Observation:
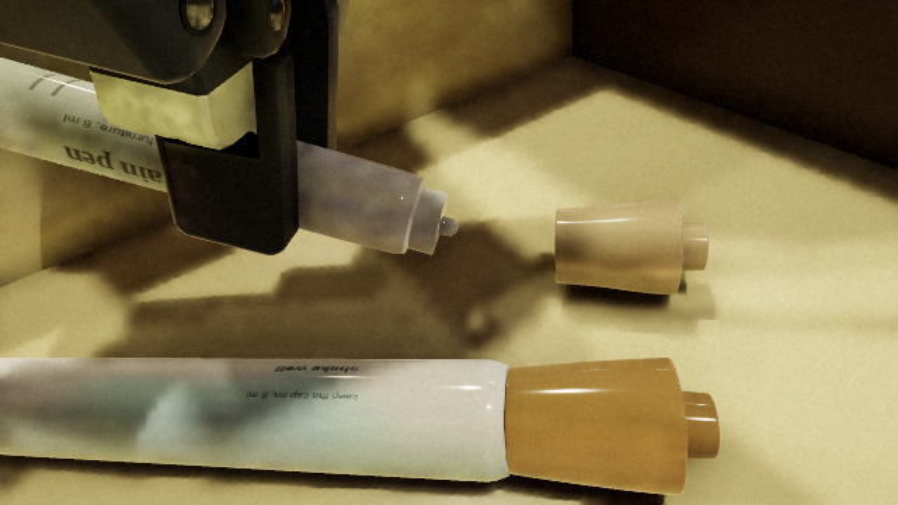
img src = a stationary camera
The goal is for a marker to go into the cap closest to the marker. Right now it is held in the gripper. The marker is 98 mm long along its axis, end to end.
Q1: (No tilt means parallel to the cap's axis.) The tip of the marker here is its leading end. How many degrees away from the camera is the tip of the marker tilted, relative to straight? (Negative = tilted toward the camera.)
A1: 12°
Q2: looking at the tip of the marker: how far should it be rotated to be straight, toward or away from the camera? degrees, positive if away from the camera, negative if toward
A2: -12°
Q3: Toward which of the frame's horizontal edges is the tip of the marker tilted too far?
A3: Toward the bottom edge
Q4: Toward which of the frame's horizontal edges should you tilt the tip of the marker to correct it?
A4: Toward the top edge
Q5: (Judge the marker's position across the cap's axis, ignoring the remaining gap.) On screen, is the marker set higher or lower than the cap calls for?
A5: higher
